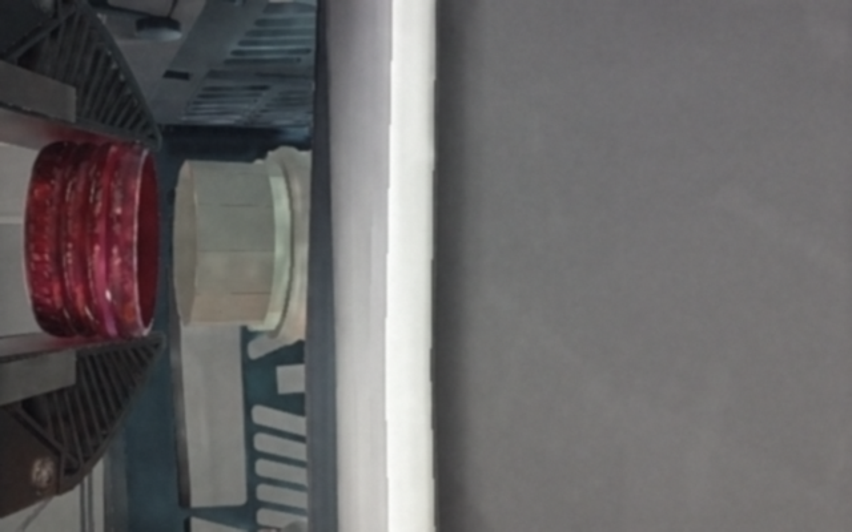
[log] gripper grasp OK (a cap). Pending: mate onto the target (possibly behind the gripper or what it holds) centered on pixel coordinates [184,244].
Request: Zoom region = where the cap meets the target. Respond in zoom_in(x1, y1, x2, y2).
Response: zoom_in(0, 70, 320, 390)
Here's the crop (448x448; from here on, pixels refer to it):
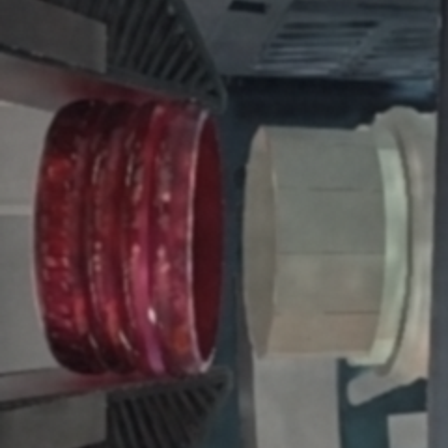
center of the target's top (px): (258, 243)
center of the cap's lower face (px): (210, 239)
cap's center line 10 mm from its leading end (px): (135, 238)
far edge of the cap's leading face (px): (224, 240)
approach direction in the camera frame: [0.91, 0.00, 0.41]
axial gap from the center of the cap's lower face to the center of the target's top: 6.6 mm
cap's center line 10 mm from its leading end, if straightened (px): (134, 238)
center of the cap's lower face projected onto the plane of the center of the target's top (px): (258, 240)
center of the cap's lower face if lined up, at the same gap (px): (210, 243)

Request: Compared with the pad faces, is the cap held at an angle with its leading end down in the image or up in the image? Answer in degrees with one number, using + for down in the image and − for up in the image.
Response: 0.4

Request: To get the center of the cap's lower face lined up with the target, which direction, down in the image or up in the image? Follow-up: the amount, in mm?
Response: 0.5 mm down

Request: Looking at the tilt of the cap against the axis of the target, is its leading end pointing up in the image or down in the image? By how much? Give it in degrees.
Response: 0.2° down

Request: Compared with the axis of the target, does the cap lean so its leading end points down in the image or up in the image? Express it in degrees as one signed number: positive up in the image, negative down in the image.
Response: -0.2

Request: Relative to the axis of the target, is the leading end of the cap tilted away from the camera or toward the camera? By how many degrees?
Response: 13.2° toward

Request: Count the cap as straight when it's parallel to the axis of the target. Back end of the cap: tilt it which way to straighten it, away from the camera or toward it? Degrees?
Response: Toward the camera, 13.2°
